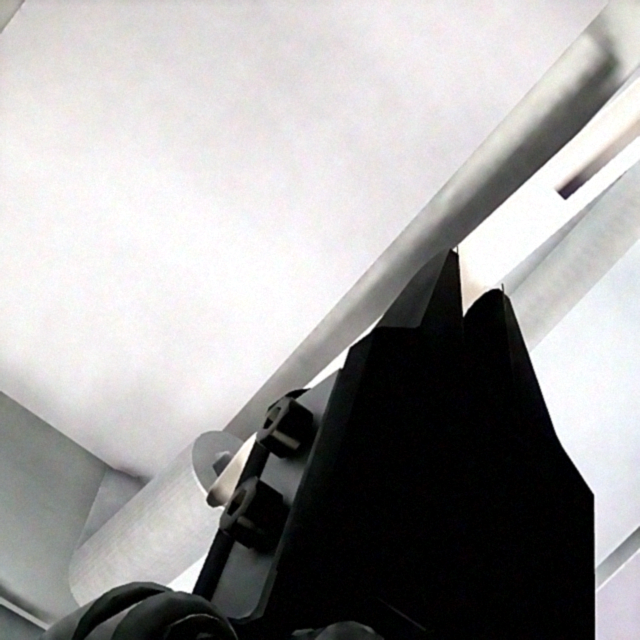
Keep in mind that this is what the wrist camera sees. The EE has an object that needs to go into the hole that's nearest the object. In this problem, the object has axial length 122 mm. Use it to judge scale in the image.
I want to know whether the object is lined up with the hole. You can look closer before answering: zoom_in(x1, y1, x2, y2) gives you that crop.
zoom_in(70, 390, 300, 620)
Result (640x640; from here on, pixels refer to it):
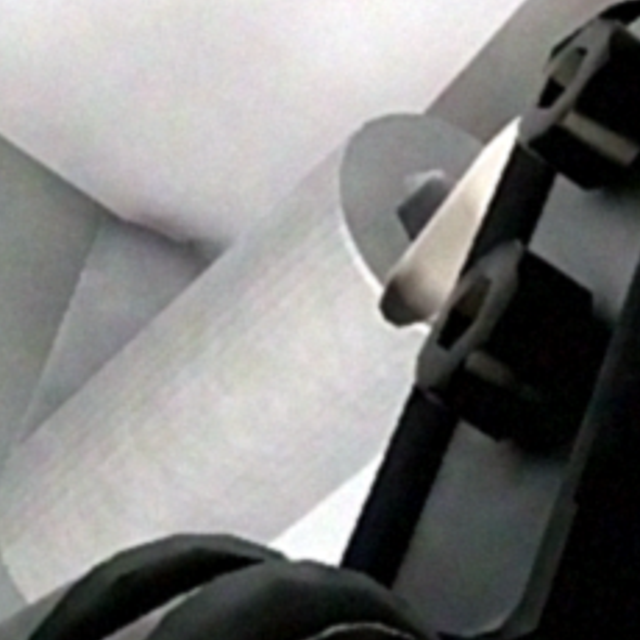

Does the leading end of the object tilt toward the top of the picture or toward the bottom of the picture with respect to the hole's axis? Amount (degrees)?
Down, 1 degree

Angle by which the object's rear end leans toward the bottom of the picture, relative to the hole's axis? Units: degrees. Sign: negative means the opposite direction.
-1

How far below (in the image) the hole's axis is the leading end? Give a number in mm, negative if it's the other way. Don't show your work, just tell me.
+2.0

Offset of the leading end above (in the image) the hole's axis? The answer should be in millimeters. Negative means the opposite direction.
-2.0

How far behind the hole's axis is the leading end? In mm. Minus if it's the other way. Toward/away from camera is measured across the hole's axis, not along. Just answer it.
-11.7
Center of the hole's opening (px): x=449, y=224
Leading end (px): x=395, y=309
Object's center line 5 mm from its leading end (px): x=438, y=271
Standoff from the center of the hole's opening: 1.4 mm
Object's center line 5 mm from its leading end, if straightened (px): x=439, y=272
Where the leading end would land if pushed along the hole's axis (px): x=382, y=320
